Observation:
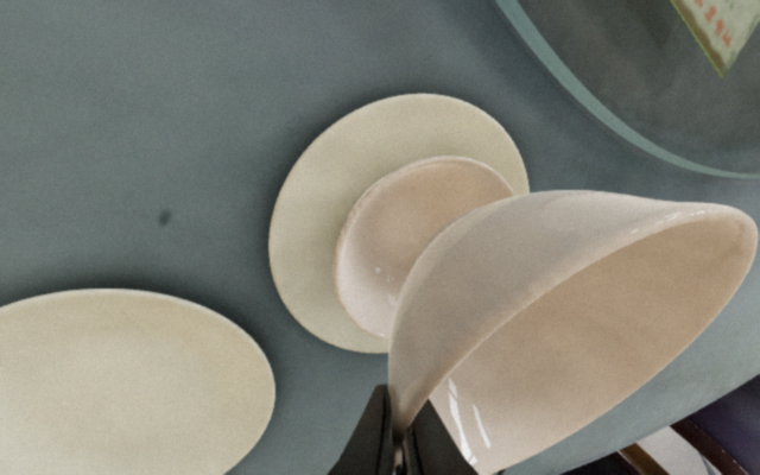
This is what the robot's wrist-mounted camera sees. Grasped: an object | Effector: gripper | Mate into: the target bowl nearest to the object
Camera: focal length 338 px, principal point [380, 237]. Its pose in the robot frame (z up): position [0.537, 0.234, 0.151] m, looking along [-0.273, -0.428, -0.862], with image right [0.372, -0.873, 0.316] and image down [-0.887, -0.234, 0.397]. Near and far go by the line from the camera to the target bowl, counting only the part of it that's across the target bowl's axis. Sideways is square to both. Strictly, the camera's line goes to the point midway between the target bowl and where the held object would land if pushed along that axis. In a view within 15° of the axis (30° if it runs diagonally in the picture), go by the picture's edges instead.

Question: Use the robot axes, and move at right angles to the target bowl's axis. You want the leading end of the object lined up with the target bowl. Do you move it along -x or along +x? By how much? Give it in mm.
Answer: 18 mm -x

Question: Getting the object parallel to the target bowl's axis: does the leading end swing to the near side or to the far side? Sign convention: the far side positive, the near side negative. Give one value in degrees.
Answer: 10

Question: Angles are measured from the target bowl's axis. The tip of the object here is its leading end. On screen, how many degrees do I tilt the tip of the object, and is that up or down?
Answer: 7°, down

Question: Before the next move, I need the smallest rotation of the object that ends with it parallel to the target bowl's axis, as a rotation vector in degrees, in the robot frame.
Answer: [-7, 10, 0]

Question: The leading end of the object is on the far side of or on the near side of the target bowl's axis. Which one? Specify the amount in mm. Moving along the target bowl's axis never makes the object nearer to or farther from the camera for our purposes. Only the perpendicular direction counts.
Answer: 22 mm to the near side

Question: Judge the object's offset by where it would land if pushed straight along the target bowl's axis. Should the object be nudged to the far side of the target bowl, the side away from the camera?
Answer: Yes

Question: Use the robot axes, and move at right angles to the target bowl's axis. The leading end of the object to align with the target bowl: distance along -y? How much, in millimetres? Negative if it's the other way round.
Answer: 16

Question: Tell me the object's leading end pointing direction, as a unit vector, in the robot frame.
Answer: [0.17, 0.12, -0.98]

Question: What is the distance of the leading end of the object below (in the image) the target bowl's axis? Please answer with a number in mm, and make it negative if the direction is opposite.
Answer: -11

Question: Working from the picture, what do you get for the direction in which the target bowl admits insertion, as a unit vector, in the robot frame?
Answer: [0.00, 0.00, -1.00]
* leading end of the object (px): [469, 260]
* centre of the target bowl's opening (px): [435, 260]
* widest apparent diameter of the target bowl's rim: 197 px
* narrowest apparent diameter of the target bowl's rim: 154 px
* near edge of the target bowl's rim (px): [368, 200]
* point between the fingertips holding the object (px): [396, 405]
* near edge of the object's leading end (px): [437, 229]
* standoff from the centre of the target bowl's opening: 42 mm
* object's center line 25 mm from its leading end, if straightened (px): [509, 293]
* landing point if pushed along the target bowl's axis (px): [424, 222]
